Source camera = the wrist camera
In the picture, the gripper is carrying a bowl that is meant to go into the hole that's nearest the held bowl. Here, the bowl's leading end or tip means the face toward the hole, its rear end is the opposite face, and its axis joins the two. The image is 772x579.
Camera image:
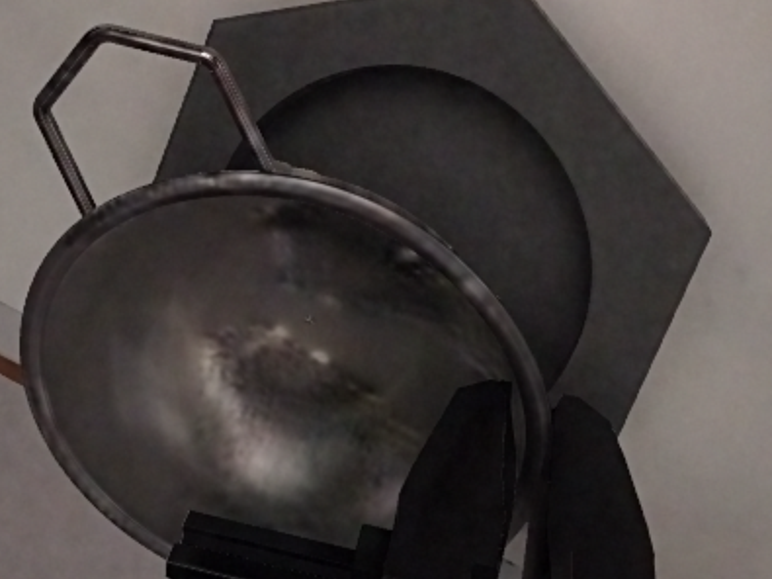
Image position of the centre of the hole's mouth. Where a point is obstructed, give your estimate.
(389, 262)

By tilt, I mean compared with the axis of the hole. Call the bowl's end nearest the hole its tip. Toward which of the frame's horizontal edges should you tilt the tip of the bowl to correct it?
Toward the bottom edge

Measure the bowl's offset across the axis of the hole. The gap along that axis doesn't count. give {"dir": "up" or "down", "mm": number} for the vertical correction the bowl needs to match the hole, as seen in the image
{"dir": "up", "mm": 8}

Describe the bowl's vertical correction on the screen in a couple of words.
Move it up

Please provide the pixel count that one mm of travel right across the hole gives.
4.4

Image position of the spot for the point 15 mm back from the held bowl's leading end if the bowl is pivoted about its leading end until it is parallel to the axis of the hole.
(288, 336)

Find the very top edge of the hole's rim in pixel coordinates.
(389, 63)

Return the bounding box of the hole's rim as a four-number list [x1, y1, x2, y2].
[207, 65, 590, 457]

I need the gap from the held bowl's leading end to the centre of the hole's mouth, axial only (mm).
22

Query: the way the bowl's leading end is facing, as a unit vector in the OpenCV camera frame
[0.20, -0.44, 0.88]

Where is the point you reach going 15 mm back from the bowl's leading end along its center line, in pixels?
(292, 365)

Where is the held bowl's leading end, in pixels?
(311, 318)

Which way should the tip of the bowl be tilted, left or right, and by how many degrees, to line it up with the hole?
Right, 2 degrees

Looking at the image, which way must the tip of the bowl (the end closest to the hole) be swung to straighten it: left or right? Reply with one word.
right

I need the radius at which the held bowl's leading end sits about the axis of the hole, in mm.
14
